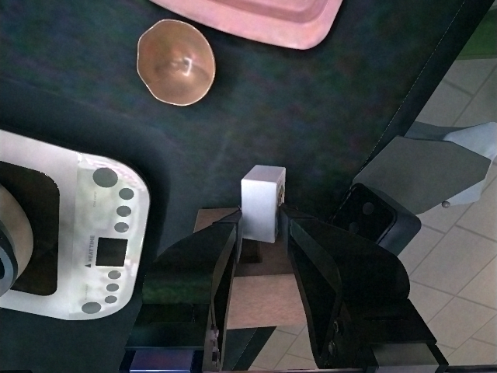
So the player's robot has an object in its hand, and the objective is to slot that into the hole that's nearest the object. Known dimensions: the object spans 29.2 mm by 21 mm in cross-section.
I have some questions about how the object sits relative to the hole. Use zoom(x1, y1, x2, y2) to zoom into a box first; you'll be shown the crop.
zoom(200, 160, 350, 310)
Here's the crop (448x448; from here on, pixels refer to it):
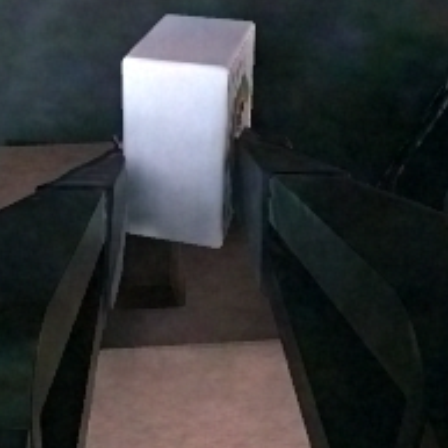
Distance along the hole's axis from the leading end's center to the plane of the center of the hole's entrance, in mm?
12.1 mm
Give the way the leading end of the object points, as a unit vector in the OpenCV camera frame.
[0.00, 0.93, 0.37]
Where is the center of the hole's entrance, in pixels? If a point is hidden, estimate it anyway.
x=131, y=260
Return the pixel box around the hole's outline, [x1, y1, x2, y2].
[78, 217, 190, 312]
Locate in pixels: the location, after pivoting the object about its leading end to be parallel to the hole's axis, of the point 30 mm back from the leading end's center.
x=191, y=73
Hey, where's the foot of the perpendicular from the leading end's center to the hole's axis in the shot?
x=130, y=212
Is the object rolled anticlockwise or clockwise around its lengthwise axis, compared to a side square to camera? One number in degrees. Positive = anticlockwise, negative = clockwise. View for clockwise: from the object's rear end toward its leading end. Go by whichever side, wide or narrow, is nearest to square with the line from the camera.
-13
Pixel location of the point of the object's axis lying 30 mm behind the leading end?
x=192, y=70
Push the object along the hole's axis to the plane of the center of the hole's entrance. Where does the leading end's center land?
x=188, y=252
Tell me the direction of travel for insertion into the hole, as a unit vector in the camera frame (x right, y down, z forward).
[0.01, 0.91, 0.42]
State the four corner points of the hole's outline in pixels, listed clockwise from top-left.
x=80, y=221, x=175, y=217, x=190, y=306, x=78, y=312
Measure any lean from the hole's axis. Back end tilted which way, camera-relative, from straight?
Away from the camera.
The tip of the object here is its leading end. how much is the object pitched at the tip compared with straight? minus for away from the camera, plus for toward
+3°
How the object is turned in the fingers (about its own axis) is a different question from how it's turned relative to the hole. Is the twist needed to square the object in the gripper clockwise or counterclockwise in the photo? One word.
counterclockwise
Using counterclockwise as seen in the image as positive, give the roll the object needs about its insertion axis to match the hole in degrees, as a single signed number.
21
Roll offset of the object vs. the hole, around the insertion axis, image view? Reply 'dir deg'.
cw 21
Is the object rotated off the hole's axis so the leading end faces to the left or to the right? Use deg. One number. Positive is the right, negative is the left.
-1
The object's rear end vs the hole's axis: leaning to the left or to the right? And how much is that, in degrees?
right, 1°
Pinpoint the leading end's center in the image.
x=189, y=204
